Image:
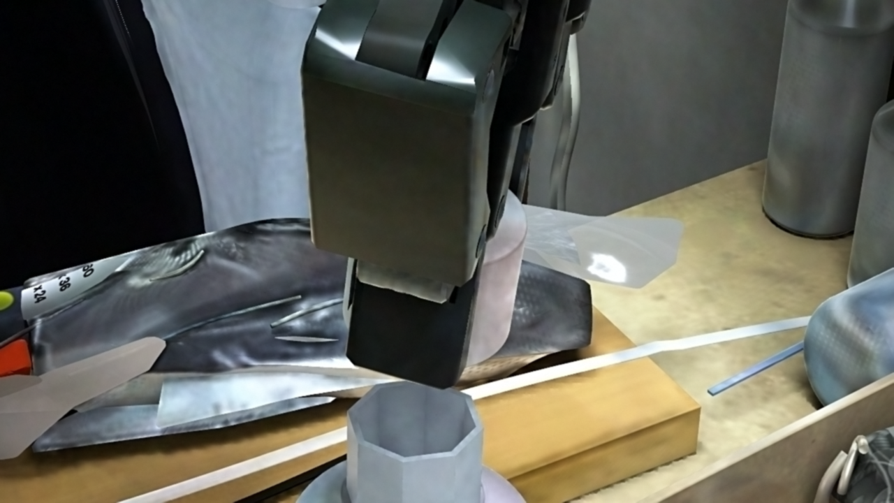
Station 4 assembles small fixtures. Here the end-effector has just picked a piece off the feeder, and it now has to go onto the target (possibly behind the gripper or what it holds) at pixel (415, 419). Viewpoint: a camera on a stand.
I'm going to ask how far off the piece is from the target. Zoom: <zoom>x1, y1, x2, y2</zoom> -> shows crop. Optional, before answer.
<zoom>250, 183, 570, 503</zoom>
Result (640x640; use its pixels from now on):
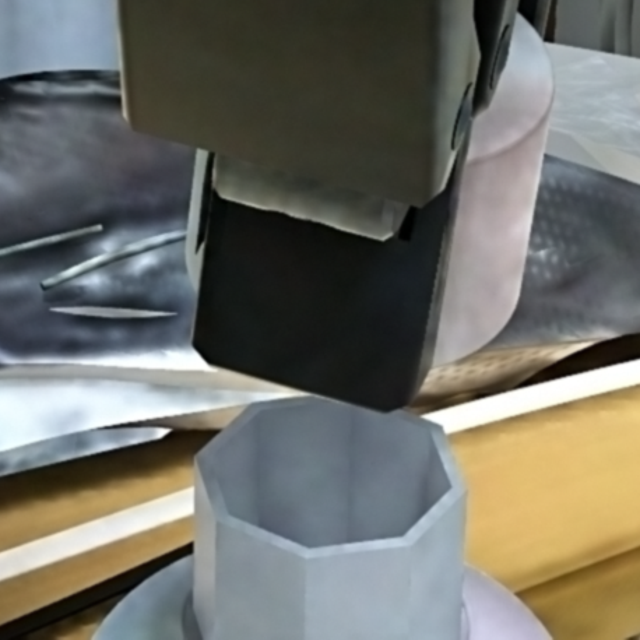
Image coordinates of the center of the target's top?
(330, 472)
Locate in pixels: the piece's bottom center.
(352, 267)
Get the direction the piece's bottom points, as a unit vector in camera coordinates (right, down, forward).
[-0.12, 0.79, 0.60]
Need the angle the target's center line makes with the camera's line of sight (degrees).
52°
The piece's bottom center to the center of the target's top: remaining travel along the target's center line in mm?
23.1 mm
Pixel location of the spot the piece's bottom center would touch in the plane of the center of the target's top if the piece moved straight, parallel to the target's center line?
(346, 457)
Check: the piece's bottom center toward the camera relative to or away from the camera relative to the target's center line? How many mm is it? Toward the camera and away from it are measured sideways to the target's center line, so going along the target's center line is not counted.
away, 2.4 mm
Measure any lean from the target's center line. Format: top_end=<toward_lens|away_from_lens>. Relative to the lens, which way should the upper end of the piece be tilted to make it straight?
top_end=away_from_lens
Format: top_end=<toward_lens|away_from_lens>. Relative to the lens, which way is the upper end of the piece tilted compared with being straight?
top_end=toward_lens
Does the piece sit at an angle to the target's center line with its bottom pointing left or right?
left
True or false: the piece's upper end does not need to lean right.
true
